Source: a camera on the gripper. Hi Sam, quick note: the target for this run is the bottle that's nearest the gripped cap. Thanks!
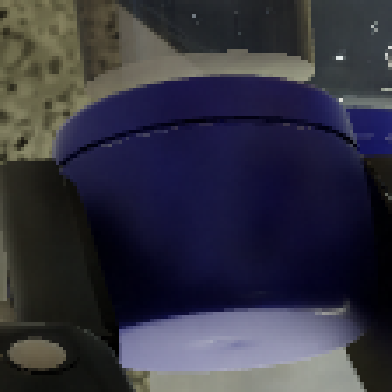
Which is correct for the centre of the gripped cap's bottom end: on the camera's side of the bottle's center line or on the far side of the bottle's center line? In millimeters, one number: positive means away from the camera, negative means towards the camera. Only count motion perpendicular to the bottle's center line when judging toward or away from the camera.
-0.3

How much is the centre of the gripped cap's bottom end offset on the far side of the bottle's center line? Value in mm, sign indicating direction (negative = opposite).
-0.3

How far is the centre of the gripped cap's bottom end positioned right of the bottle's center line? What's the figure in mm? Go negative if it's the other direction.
-0.6

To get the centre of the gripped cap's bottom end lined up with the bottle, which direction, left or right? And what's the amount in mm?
right, 0.6 mm

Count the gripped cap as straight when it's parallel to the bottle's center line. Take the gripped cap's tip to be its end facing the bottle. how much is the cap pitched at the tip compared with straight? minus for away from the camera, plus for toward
-7°

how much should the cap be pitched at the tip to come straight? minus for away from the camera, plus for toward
+7°

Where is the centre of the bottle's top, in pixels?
(198, 82)

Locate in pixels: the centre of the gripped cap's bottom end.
(197, 127)

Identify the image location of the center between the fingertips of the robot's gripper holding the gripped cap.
(200, 243)

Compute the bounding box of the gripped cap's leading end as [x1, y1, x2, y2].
[50, 71, 347, 175]

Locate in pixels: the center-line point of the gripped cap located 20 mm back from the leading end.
(221, 324)

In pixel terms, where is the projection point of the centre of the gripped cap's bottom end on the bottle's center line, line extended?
(203, 127)

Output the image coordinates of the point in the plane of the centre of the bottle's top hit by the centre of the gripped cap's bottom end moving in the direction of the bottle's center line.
(193, 82)
